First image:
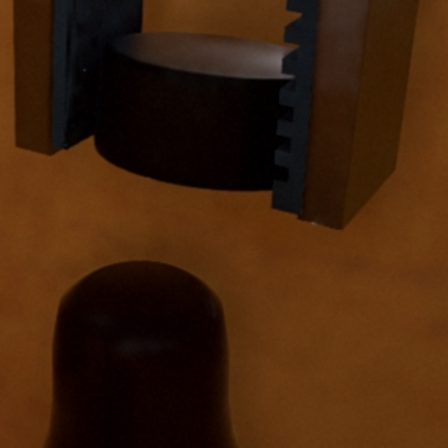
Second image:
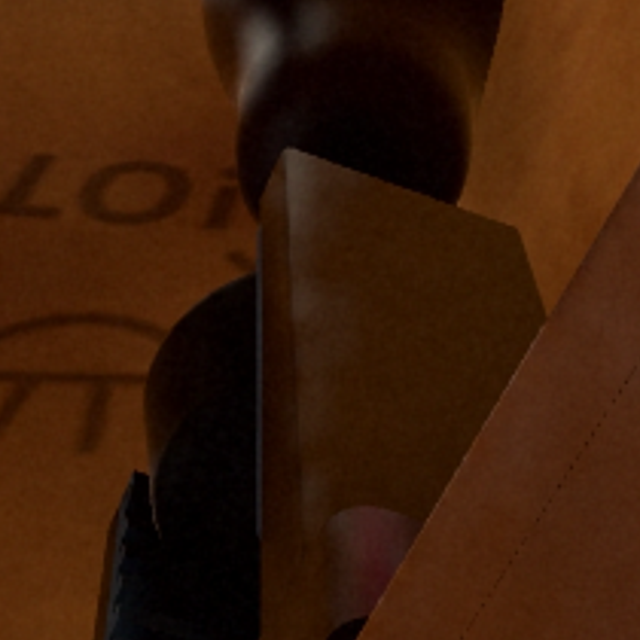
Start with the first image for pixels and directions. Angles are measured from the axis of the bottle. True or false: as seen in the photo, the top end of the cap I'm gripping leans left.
False

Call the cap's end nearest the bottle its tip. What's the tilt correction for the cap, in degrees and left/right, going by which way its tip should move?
6° right

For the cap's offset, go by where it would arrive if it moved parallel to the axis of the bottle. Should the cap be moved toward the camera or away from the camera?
away from the camera

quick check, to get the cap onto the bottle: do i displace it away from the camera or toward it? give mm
away from the camera, 3.8 mm

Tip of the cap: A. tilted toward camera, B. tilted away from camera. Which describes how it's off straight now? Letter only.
A

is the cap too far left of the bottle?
no

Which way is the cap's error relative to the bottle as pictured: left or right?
Right

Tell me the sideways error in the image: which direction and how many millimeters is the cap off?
Right, 9.3 mm
